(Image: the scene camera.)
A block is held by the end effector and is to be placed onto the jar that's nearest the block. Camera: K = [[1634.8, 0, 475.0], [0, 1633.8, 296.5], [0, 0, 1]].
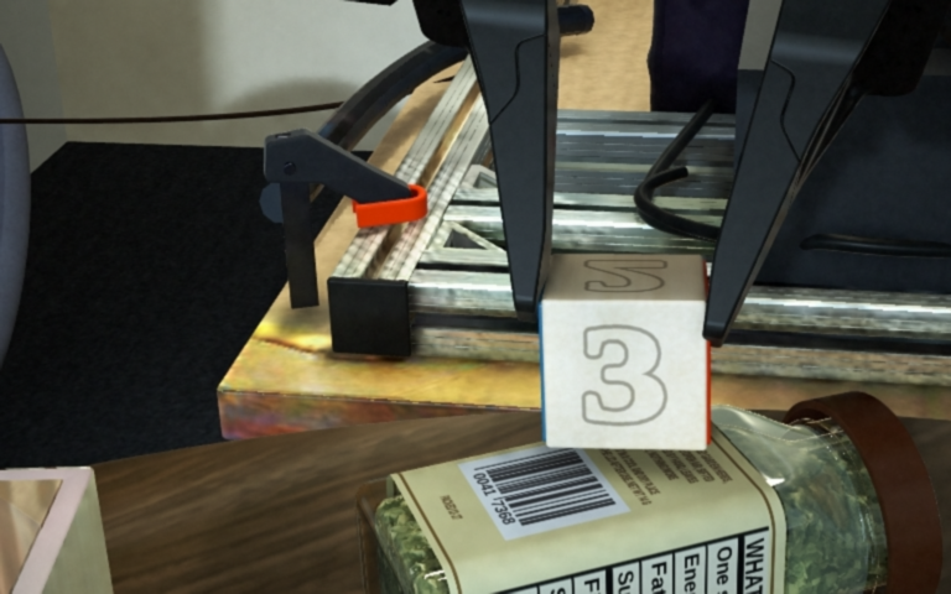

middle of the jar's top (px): (621, 474)
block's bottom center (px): (627, 419)
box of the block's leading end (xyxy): [541, 390, 710, 452]
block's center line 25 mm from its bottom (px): (627, 298)
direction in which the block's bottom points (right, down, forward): [0.03, 0.95, 0.32]
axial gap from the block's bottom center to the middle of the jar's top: 4.1 mm
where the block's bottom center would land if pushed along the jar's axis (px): (627, 438)
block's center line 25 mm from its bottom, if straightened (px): (628, 304)

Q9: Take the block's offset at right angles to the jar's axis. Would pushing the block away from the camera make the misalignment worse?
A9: Yes

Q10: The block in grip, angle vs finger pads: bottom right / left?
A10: right

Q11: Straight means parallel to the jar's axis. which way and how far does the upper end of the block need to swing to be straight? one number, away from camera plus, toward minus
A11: -7°

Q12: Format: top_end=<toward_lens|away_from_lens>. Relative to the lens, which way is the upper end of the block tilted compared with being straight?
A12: top_end=away_from_lens

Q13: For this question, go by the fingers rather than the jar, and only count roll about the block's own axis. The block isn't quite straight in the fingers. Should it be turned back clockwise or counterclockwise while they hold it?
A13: It should be turned back clockwise, 4 degrees.

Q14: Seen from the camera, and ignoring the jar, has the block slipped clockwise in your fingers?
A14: No

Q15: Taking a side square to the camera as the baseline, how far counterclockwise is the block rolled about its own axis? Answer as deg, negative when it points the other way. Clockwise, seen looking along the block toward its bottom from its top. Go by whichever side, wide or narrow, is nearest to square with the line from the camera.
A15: -1
